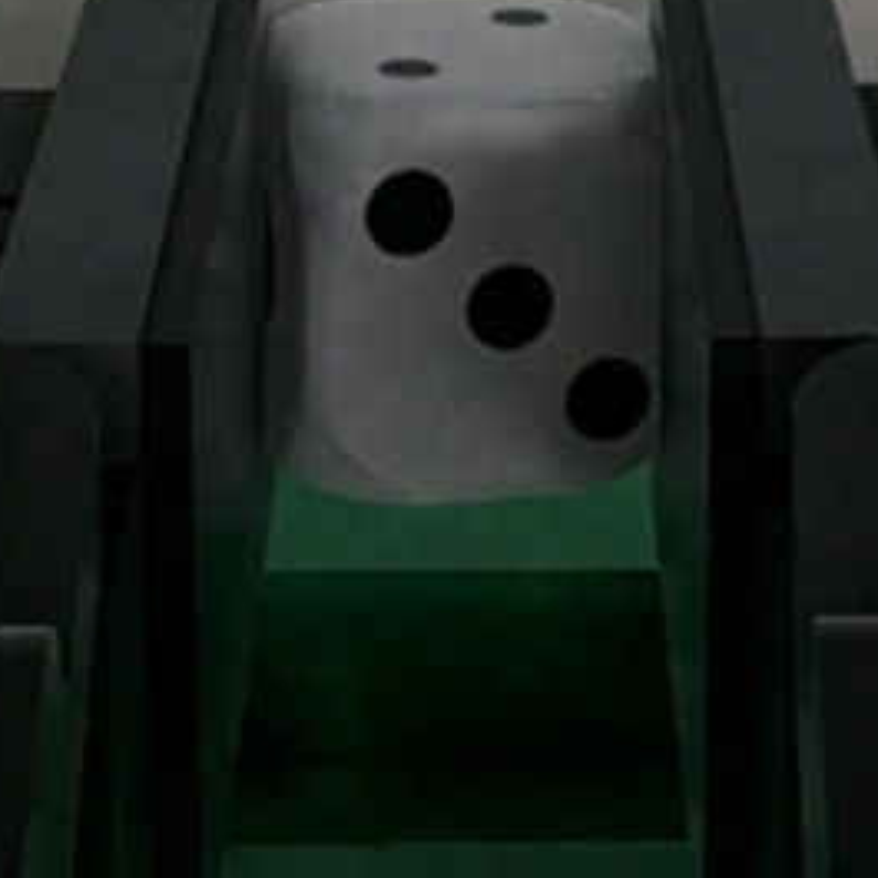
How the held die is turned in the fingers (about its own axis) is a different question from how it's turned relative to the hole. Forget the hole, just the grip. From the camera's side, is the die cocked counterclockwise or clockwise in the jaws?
counterclockwise
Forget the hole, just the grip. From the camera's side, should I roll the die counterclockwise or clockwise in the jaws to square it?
clockwise
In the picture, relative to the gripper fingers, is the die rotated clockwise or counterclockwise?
It's rotated counterclockwise.
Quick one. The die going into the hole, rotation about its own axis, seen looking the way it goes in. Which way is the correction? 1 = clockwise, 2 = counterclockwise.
1
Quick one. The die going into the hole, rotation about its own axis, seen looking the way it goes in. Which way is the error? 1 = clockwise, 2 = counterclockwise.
2
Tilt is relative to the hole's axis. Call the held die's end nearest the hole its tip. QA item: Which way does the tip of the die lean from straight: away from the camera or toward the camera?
The tip leans 4° toward the camera.
